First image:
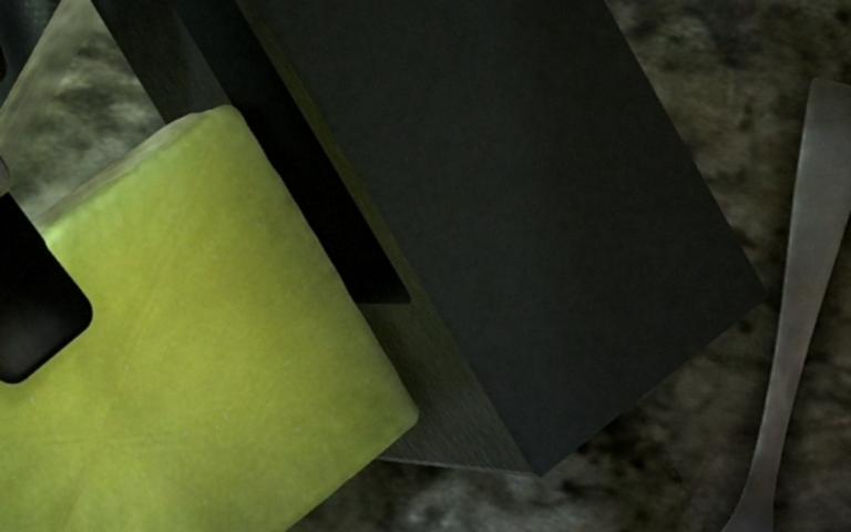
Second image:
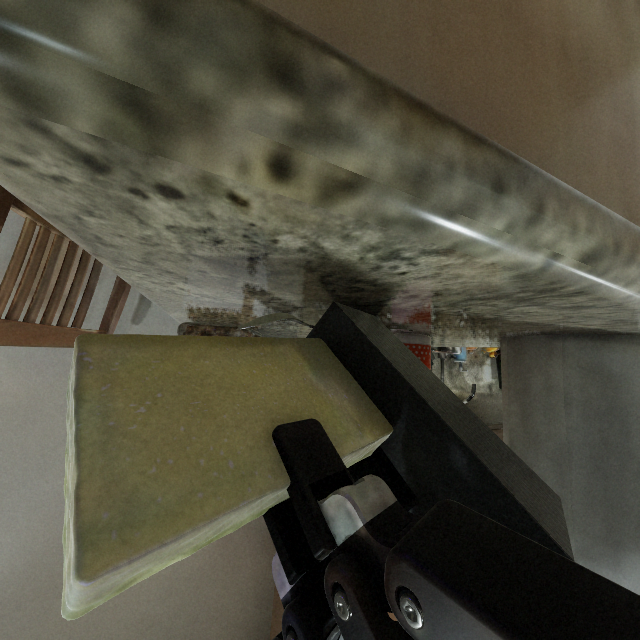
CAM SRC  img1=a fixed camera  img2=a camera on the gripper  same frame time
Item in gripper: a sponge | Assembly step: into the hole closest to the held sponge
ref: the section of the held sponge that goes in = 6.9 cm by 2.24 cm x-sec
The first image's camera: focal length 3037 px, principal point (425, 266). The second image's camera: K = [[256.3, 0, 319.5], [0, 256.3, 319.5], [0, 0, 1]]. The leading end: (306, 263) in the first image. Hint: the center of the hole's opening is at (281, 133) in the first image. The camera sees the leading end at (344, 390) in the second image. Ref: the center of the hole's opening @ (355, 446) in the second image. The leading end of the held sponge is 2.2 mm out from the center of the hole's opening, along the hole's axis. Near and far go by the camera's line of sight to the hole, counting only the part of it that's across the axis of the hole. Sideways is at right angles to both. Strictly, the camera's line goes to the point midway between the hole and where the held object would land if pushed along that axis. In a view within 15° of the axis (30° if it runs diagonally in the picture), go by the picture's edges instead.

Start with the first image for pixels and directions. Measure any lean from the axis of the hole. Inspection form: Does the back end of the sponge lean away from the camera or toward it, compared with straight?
The back end leans 6° toward the camera.
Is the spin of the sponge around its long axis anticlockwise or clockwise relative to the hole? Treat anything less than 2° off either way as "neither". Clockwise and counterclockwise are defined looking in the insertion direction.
neither
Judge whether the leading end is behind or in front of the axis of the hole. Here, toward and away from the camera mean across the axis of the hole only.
Behind
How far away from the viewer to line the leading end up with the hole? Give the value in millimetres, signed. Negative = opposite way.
-21.7
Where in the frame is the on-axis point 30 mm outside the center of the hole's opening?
(149, 226)
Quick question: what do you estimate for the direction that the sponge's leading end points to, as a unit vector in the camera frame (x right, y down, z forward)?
[0.69, -0.54, 0.48]
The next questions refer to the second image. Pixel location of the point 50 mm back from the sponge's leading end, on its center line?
(274, 404)
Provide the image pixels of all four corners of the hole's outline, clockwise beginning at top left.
(333, 380), (420, 502), (383, 529), (309, 407)
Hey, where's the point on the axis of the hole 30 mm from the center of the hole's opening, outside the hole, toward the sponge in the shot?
(321, 460)
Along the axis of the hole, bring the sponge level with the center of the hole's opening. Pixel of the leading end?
(346, 390)
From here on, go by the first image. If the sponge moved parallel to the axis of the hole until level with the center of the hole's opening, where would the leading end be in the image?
(315, 256)
